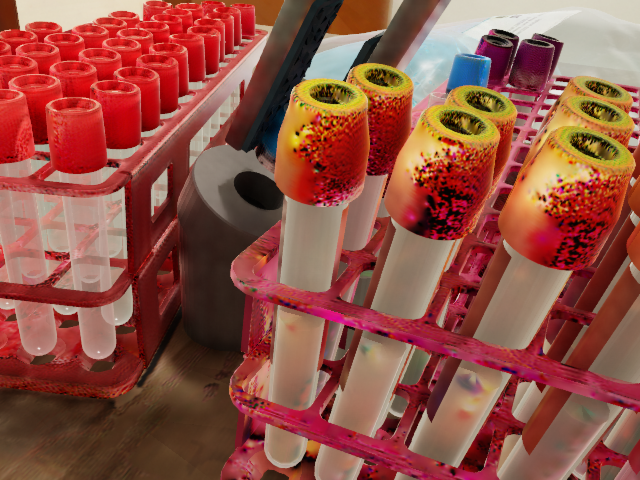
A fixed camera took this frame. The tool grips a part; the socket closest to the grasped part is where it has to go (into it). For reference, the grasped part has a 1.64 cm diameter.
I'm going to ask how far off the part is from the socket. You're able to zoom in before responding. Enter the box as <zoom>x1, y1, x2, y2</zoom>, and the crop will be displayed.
<zoom>220, 120, 330, 230</zoom>
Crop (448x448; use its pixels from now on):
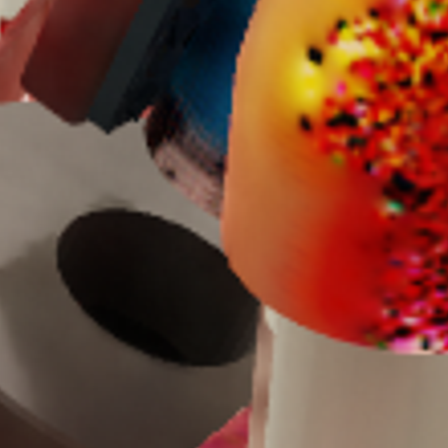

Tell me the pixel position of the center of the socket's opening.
[161, 286]

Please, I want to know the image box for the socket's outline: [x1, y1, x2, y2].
[56, 208, 262, 367]

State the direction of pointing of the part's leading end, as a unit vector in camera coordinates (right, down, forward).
[-0.47, 0.69, 0.55]

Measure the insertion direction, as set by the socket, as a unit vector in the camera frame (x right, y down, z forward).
[-0.45, 0.67, 0.60]

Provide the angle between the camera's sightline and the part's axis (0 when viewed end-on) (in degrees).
60.5

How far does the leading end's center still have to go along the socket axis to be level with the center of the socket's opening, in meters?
0.012 m

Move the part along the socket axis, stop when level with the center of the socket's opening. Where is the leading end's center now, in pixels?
[176, 279]

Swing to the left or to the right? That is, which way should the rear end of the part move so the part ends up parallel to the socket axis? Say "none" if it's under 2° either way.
none
